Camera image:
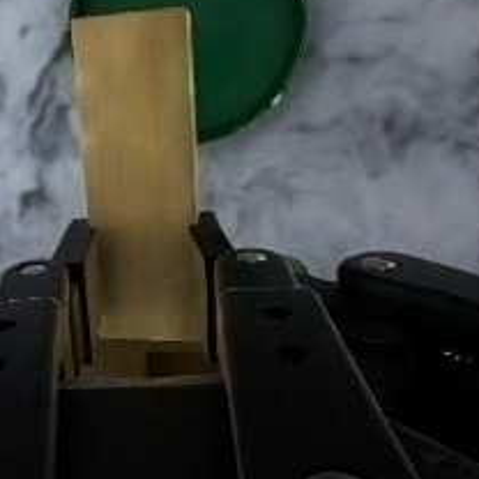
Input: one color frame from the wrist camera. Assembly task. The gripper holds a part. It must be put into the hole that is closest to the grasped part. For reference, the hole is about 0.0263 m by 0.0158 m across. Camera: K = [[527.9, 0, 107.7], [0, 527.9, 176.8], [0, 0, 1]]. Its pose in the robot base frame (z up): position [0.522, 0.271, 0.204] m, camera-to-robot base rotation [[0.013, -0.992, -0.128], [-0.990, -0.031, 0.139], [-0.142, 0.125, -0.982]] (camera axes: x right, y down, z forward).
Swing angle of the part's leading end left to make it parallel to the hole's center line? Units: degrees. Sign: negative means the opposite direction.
0.1
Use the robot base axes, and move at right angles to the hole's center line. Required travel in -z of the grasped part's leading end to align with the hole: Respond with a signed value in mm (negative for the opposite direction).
7.4
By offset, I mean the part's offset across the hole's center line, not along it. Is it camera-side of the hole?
Yes.
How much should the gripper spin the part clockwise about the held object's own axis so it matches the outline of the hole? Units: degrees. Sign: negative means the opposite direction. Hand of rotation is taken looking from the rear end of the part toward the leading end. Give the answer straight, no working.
-4.7
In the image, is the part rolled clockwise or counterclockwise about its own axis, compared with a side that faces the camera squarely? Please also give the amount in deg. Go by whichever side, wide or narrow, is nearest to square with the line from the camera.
10.1° clockwise
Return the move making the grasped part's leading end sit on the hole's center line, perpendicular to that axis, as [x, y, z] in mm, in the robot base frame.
[3.1, -8.4, -7.4]
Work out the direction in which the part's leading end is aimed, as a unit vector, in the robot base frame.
[-0.99, -0.08, -0.07]
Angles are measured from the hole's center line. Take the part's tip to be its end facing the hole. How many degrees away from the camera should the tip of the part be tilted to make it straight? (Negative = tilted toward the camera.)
14.3°
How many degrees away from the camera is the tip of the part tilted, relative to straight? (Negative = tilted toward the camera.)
-14.3°
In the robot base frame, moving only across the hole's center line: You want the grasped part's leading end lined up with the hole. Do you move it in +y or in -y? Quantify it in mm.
8.4 mm -y
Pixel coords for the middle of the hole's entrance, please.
[190, 372]
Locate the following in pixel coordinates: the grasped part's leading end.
[153, 326]
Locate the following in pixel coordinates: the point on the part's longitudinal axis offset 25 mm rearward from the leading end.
[147, 231]
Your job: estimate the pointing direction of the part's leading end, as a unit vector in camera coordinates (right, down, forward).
[0.08, 0.98, 0.19]
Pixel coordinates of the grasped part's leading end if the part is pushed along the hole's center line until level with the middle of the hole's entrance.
[158, 393]
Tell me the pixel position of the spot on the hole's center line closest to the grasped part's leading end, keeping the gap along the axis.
[187, 306]
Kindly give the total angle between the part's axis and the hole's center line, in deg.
14.3
